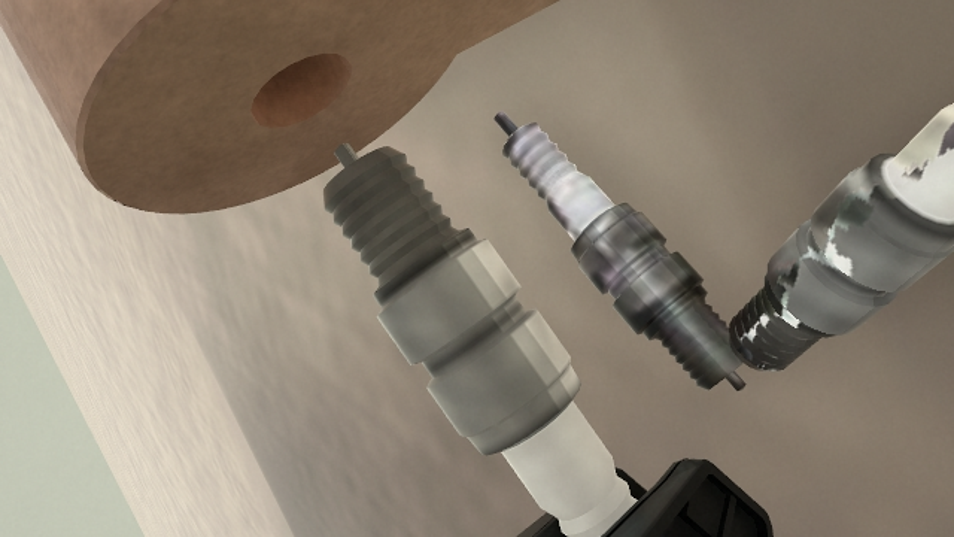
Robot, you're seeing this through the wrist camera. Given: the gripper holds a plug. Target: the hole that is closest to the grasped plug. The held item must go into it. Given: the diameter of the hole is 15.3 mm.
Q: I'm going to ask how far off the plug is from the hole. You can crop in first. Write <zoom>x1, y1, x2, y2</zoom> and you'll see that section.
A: <zoom>190, 0, 660, 470</zoom>
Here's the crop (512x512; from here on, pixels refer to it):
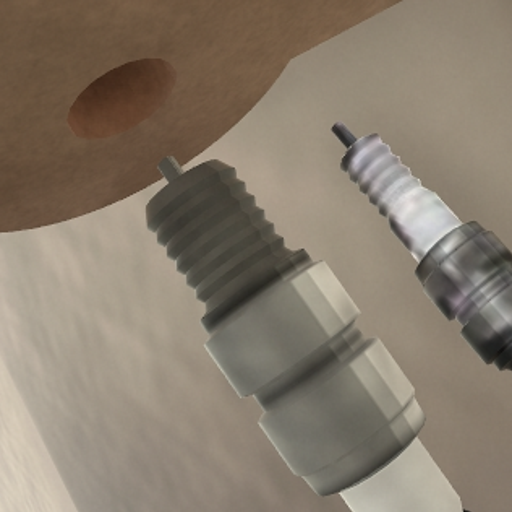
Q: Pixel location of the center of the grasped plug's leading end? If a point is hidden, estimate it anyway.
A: (162, 158)
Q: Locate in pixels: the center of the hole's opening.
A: (123, 100)
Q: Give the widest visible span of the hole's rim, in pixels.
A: 122 px
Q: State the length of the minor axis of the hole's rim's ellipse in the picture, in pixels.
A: 60 px
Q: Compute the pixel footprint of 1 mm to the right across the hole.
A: 7.9
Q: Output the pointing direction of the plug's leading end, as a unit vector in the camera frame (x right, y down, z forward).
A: [-0.58, -0.82, 0.00]
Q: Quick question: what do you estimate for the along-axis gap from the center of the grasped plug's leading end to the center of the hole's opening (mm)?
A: 9 mm
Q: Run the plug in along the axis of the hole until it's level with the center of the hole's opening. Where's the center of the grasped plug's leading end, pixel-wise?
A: (125, 99)
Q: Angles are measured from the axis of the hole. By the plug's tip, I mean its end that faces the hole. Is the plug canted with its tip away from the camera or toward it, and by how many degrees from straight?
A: Tip toward the camera, 8.6°
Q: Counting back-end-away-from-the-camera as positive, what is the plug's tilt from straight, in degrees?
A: 8.6 degrees
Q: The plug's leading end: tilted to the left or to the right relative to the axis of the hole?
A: left
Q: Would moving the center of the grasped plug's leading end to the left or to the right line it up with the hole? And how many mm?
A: 0 mm
